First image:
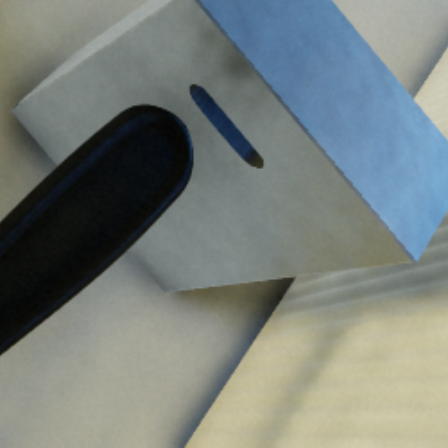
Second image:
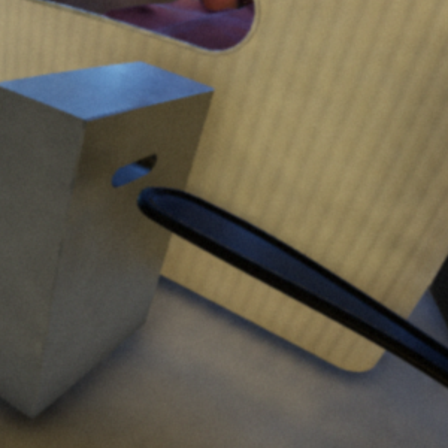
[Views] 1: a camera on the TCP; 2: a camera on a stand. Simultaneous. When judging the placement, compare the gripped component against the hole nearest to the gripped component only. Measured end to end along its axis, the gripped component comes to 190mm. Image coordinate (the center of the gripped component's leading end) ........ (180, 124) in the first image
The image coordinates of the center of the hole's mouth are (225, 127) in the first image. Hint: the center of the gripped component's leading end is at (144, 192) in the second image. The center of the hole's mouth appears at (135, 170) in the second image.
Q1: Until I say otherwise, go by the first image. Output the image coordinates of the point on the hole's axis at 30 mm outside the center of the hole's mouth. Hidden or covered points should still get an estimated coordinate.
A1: (135, 229)

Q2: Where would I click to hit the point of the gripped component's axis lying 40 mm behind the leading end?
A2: (35, 258)

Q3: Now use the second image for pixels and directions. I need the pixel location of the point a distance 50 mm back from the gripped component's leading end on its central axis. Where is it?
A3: (327, 298)

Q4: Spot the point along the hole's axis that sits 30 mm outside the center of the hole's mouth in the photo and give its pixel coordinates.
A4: (240, 220)

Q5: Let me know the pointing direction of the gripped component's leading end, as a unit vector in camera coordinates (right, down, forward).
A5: [-0.79, -0.50, 0.36]

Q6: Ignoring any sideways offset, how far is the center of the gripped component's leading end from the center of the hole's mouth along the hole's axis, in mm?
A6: 7 mm

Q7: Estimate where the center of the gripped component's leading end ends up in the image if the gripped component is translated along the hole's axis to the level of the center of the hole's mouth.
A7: (119, 180)

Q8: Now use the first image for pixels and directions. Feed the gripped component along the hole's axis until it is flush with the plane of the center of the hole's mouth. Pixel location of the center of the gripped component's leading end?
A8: (201, 102)

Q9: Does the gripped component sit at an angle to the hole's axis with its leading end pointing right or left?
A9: right

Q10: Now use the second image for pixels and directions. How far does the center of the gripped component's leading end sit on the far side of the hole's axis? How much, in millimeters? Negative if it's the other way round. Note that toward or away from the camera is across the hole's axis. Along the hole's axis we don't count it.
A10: -6

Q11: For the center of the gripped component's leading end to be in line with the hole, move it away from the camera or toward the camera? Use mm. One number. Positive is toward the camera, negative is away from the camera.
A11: -6
